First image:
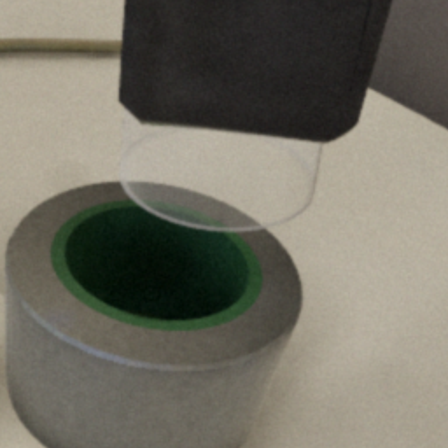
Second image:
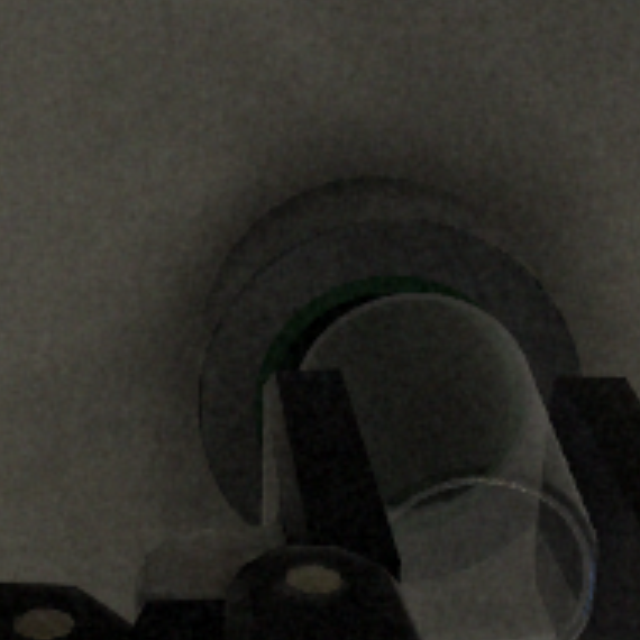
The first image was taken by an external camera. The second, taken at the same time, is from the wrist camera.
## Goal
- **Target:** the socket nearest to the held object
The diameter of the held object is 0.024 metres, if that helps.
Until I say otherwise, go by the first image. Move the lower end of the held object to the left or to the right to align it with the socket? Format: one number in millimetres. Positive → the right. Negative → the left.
-4.9

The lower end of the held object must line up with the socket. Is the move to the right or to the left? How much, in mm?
4.9 mm left

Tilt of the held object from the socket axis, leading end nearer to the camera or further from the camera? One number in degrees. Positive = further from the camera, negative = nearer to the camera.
4.3

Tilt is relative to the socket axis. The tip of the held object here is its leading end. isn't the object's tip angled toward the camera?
no

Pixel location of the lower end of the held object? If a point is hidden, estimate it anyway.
[217, 173]

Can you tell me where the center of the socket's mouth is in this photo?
[158, 257]

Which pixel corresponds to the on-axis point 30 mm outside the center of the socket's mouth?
[207, 46]

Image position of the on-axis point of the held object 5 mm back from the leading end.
[222, 138]

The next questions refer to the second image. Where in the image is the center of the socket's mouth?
[390, 407]

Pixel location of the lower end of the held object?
[411, 405]

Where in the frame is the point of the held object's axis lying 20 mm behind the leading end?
[446, 501]

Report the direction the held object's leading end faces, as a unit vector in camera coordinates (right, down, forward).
[-0.02, -0.34, 0.94]

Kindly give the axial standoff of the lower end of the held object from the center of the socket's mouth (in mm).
14.4

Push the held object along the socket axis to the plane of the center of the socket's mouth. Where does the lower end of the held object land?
[397, 364]

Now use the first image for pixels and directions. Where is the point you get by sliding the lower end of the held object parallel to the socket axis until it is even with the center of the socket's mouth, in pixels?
[193, 264]

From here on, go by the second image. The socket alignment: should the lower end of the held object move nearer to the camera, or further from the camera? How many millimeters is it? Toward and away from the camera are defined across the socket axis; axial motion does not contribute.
4.4 mm further
